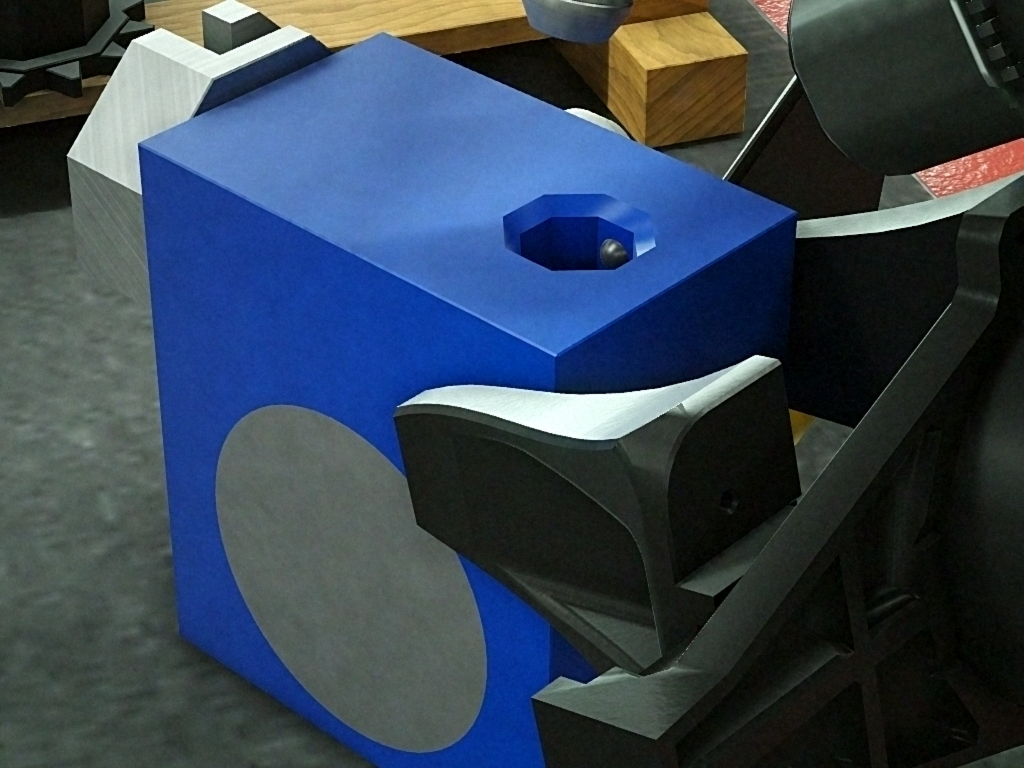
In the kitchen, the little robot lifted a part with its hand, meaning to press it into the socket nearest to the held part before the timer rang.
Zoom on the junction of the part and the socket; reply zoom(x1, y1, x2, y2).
zoom(280, 0, 750, 470)
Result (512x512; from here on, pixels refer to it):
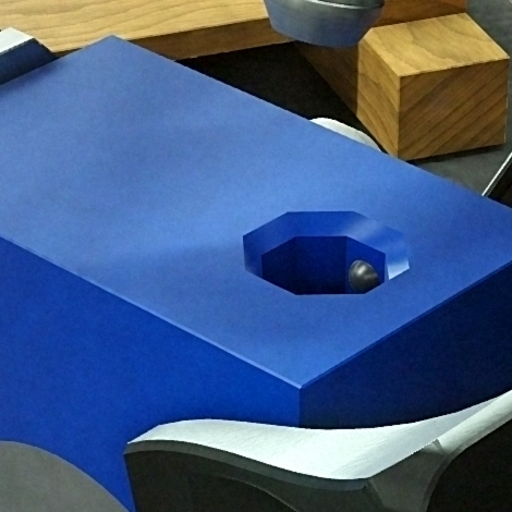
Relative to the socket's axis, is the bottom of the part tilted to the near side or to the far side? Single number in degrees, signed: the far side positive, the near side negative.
-14
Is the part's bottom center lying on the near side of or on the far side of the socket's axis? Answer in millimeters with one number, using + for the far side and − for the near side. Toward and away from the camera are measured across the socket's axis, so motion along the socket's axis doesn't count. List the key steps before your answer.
Bottom at (314, 35), socket at (325, 252)
Gap along the axis ≈ 33.1 mm
Pushed straight in, it lands at (311, 259)
Its miss has a component of 6.6 px to the near side
Scale that way ≈ 3.76 px/mm
Offset = 6.6 / 3.76 = 1.8 mm
So: -1.8
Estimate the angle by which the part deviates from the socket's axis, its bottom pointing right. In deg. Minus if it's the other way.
-10
